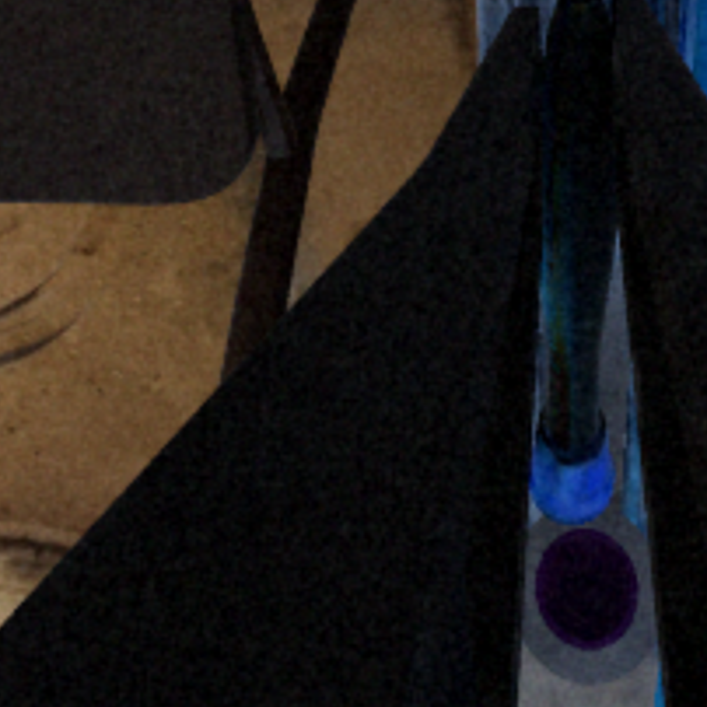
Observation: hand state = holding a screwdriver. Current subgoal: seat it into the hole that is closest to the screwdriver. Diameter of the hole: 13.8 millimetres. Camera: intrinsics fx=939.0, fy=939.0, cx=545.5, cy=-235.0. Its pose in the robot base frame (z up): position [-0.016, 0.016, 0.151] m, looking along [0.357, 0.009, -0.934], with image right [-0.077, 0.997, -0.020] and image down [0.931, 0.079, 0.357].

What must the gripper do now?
Move the screwdriver 3 mm right. Then slide it straight in.
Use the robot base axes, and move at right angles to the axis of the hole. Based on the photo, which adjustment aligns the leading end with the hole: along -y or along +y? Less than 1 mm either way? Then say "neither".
+y
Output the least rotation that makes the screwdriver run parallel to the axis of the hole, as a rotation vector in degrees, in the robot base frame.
[0, 0, -1]
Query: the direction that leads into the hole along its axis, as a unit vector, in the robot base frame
[1.00, 0.05, 0.00]
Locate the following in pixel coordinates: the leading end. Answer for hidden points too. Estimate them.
(570, 481)
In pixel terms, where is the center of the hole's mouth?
(586, 586)
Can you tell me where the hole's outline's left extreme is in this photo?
(542, 580)
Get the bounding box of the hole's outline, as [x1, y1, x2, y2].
[542, 536, 631, 640]
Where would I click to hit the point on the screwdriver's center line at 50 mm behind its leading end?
(576, 223)
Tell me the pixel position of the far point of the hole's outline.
(589, 536)
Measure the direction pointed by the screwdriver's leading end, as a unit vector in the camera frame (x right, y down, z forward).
[0.00, 0.93, 0.36]
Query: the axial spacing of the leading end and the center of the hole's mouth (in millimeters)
24 mm
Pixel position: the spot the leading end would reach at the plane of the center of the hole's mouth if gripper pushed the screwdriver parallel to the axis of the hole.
(564, 582)
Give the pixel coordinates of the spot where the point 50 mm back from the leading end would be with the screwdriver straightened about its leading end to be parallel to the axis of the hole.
(585, 223)
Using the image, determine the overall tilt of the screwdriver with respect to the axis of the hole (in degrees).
1.3 degrees
